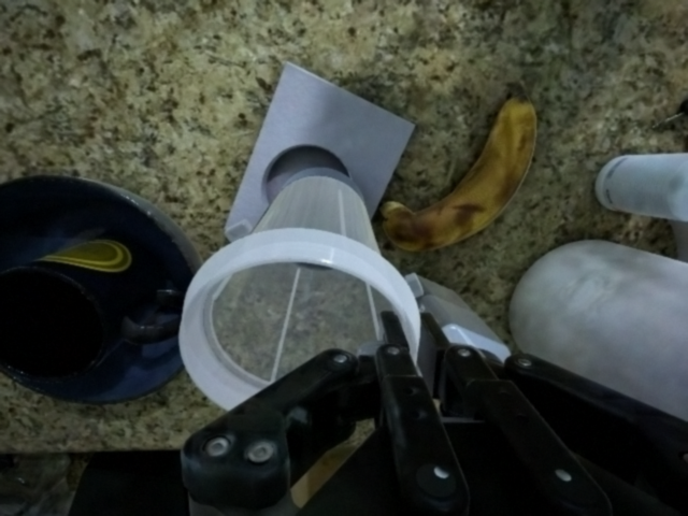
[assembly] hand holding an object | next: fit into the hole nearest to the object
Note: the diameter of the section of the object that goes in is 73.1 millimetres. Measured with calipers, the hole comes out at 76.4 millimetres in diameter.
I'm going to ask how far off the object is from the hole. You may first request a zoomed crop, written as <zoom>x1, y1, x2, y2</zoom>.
<zoom>140, 90, 480, 430</zoom>
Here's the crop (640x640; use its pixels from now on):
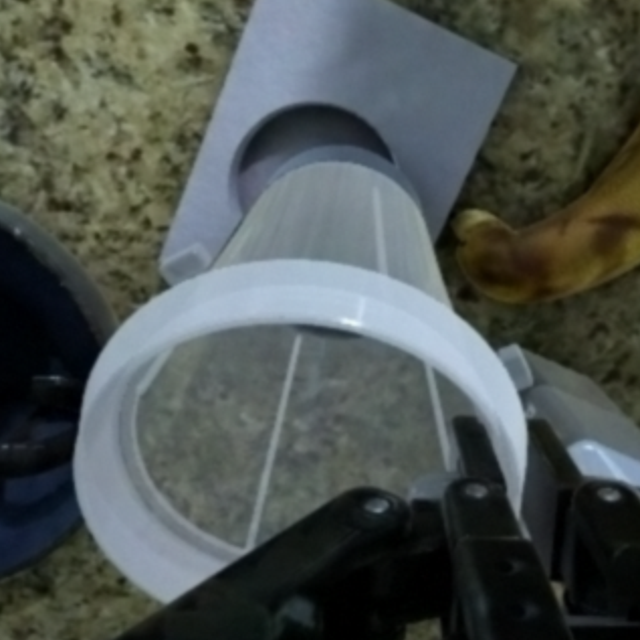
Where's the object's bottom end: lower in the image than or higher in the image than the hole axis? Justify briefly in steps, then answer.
Leading end at (340, 226), hole at (315, 192)
Gap along the axis ≈ 13.0 mm
Pushed straight in, it lands at (341, 222)
Its miss has a component of 30.1 px down in the image
Scale that way ≈ 2.29 px/mm
Offset = 30.1 / 2.29 = 13.1 mm
Answer: lower
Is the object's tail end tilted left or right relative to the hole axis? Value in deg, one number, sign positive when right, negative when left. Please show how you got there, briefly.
Leading end at (340, 226)
50 mm back along its center line: (333, 279)
If it were straight, that would be at (337, 243)
The difference has a component of 5.3 px left
At about 2.8 px/mm, that's 5.3 / 2.8 = 1.9 mm
Its tail end leans asin(1.9 / 50) = 2° that way, so its leading end points right
Answer: -2
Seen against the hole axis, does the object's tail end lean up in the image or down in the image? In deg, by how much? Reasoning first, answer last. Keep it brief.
Leading end at (340, 226)
50 mm back along its center line: (333, 279)
If it were straight, that would be at (337, 243)
The difference has a component of 37.4 px down in the image
At about 2.77 px/mm, that's 37.4 / 2.77 = 13.5 mm
Its tail end leans asin(13.5 / 50) = 16° that way, so its leading end points up in the image
Answer: 16 deg down
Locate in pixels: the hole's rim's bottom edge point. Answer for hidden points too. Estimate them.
(317, 278)
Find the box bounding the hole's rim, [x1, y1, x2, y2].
[228, 101, 401, 278]
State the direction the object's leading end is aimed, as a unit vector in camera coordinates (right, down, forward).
[0.00, -0.50, 0.87]
